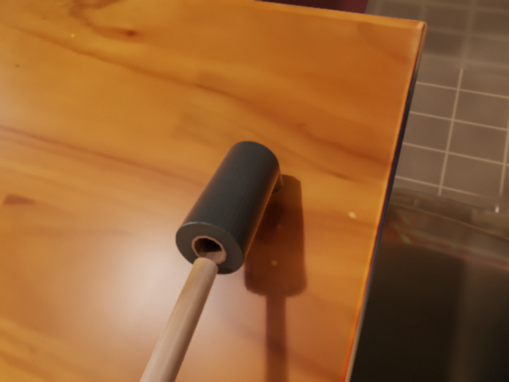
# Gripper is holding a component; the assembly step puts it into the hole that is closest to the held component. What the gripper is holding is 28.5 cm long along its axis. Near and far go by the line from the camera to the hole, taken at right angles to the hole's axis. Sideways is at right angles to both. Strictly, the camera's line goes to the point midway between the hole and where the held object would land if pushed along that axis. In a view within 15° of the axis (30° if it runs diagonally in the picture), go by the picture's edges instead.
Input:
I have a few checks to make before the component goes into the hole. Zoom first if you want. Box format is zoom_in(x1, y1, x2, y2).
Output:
zoom_in(100, 180, 260, 340)
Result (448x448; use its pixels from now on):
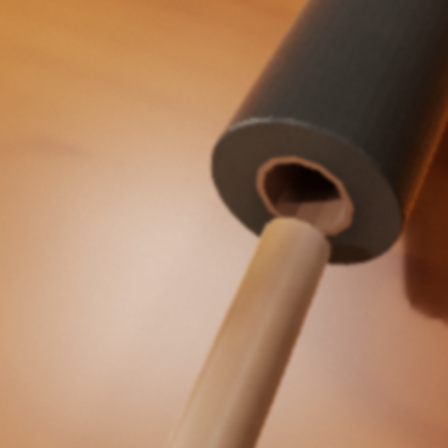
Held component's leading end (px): (299, 237)
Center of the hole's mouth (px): (304, 197)
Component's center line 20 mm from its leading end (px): (235, 384)
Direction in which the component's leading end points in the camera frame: [0.26, -0.66, 0.71]
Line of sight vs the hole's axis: 54 deg
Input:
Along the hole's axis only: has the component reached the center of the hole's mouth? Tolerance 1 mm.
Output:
No
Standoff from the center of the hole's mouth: 5 mm
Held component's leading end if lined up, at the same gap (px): (289, 226)
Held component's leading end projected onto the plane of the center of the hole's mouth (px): (313, 208)
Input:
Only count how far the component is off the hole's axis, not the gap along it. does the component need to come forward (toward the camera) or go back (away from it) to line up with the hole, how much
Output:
forward, 1 mm
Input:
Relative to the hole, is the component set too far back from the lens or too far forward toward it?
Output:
Too far back from the lens, 1 mm.
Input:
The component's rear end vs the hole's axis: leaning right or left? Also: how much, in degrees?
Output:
Right, 3 deg
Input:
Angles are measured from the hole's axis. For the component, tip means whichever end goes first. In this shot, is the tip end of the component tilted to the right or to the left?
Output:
It's tilted to the left.
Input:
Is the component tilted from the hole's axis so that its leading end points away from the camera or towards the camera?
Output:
Towards
